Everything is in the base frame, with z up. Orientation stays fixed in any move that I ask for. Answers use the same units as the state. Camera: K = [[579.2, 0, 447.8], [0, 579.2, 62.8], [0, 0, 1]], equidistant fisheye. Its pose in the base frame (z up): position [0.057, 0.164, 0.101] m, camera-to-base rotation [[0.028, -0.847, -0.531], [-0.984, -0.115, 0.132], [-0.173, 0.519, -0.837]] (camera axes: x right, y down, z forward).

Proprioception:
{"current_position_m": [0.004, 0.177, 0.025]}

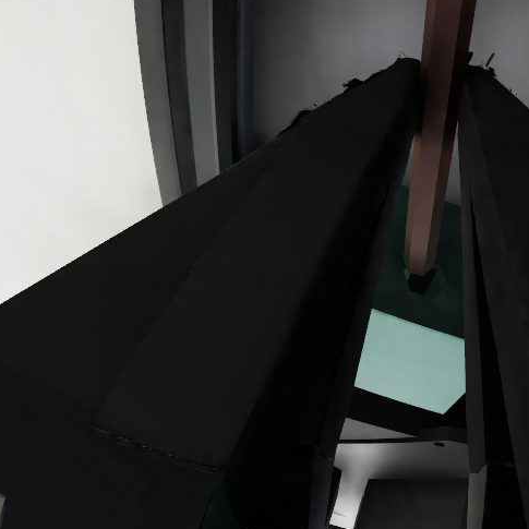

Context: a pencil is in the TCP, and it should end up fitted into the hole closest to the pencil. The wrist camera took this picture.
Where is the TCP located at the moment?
[0.004, 0.177, 0.025]
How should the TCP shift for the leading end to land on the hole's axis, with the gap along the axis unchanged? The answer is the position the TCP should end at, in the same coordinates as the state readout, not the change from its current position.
[0.003, 0.175, 0.028]
